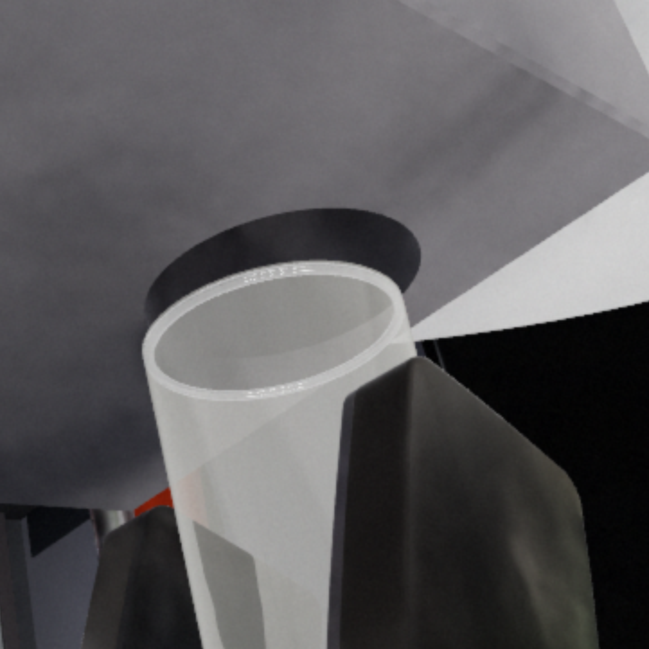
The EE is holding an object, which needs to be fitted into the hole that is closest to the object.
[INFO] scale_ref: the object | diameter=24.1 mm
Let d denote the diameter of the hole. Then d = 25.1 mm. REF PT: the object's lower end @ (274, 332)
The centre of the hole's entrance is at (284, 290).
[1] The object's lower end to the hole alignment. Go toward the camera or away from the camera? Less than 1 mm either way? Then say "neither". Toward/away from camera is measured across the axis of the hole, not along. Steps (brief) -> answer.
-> Leading end at (274, 332), hole at (284, 290)
Gap along the axis ≈ 2.1 mm
Pushed straight in, it lands at (269, 312)
Its miss has a component of 17.6 px away from the camera
Scale that way ≈ 5.2 px/mm
Offset = 17.6 / 5.2 = 3.4 mm
Final answer: Toward

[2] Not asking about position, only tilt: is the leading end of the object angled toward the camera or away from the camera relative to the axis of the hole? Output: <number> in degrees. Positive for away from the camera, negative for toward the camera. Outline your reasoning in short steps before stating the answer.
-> Leading end at (274, 332)
20 mm back along its center line: (322, 542)
If it were straight, that would be at (326, 542)
The difference has a component of 0.9 px toward the camera
At about 3.29 px/mm, that's 0.9 / 3.29 = 0.3 mm
Its tail end leans asin(0.3 / 20) = 1° that way, so its leading end points away from the camera
Final answer: +1

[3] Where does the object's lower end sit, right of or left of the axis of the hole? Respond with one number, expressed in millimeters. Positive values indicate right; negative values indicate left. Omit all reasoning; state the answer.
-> -1.8

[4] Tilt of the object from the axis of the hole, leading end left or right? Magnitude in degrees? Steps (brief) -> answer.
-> Leading end at (274, 332)
20 mm back along its center line: (322, 542)
If it were straight, that would be at (326, 542)
The difference has a component of 3.8 px left
At about 12.07 px/mm, that's 3.8 / 12.07 = 0.3 mm
Its tail end leans asin(0.3 / 20) = 1° that way, so its leading end points right
Final answer: 1 deg right
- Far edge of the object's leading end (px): (288, 385)
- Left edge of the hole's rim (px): (147, 325)
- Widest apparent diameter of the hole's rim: 283 px
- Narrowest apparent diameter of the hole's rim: 136 px
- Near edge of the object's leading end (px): (256, 267)
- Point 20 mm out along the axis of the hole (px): (338, 500)
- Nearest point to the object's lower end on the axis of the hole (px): (289, 311)
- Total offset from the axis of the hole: 3.8 mm
